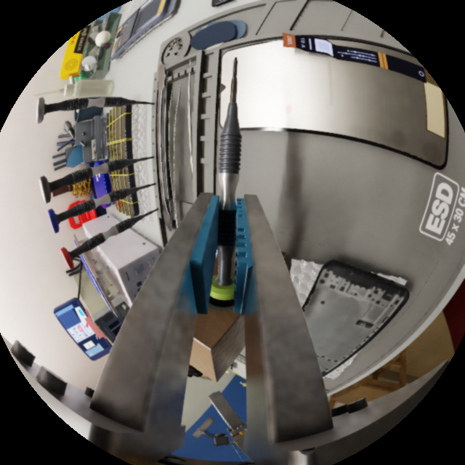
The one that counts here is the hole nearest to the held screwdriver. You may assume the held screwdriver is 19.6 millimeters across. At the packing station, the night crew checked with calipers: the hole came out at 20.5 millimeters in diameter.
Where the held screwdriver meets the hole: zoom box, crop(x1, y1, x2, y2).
crop(130, 120, 360, 350)
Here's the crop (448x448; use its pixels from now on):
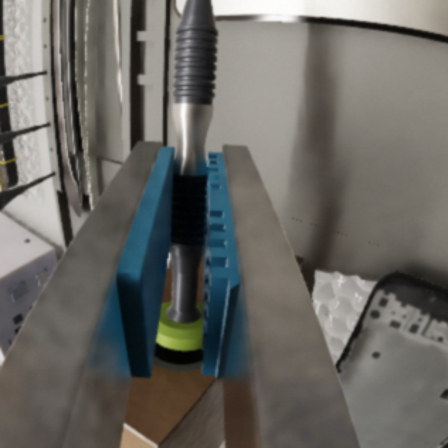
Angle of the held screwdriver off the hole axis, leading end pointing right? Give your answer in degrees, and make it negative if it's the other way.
-2
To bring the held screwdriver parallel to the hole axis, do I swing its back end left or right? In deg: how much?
Left, 2°
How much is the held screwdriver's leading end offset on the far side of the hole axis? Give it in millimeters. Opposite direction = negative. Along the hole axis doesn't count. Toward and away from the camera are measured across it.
0.3
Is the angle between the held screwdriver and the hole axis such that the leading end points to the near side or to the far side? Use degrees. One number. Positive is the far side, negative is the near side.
-11
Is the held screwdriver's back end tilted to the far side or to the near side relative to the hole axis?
Far side
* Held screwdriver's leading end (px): (183, 330)
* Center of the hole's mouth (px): (182, 336)
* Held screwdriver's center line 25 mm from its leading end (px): (186, 246)
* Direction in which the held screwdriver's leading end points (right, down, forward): [-0.05, 0.96, 0.28]
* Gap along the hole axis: 1.9 mm
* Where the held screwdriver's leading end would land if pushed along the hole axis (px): (183, 335)
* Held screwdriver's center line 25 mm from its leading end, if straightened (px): (183, 255)
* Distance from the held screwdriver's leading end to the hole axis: 0.5 mm
